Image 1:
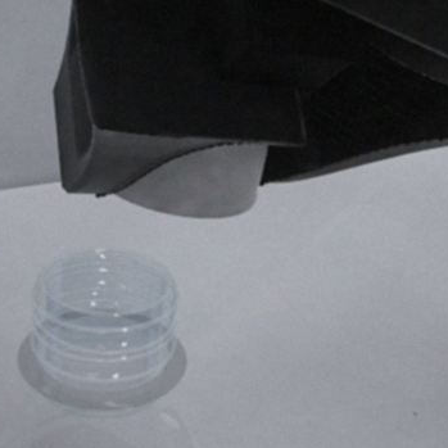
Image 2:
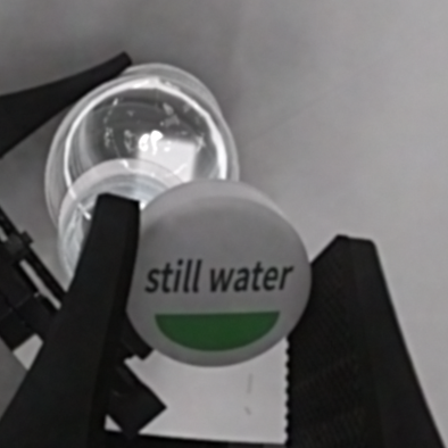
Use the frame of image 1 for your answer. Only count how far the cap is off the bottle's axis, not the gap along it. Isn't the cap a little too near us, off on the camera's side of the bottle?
No
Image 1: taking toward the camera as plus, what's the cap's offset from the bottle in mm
-12.2 mm
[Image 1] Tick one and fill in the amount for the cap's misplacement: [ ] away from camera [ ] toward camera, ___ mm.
Away from camera, 12.2 mm
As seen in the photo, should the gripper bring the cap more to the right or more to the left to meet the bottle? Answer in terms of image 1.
It should bring it more to the left.
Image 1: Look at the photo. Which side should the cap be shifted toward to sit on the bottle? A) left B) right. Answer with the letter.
A
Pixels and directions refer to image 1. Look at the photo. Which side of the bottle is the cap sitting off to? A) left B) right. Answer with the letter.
B
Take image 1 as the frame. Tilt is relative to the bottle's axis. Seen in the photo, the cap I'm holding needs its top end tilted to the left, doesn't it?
Yes
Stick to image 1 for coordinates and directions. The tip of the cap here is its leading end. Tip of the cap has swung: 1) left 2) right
1
